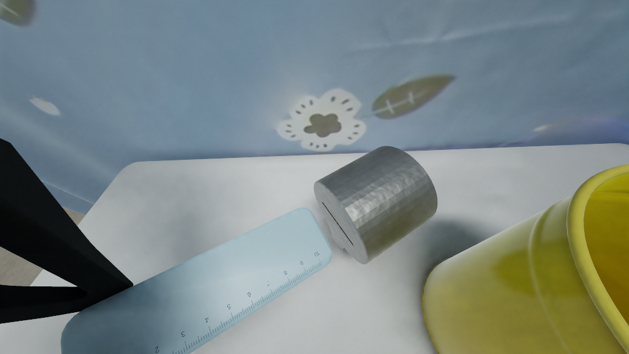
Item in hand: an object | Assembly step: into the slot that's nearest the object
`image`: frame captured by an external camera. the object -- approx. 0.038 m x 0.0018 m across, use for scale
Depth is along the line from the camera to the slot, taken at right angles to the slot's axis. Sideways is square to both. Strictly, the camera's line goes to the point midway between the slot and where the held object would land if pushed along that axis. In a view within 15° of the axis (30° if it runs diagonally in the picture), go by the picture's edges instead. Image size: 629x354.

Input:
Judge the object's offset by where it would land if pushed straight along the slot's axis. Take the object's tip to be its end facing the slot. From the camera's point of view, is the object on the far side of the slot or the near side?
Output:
The near side
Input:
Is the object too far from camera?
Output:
No
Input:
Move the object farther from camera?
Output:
Yes
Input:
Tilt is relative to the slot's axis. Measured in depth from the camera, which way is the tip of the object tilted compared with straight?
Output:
Away from the camera
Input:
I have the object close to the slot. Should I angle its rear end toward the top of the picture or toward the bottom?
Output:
Bottom
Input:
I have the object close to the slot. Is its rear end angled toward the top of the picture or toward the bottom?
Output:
Top
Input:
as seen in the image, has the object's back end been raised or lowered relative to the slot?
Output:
it's been raised.
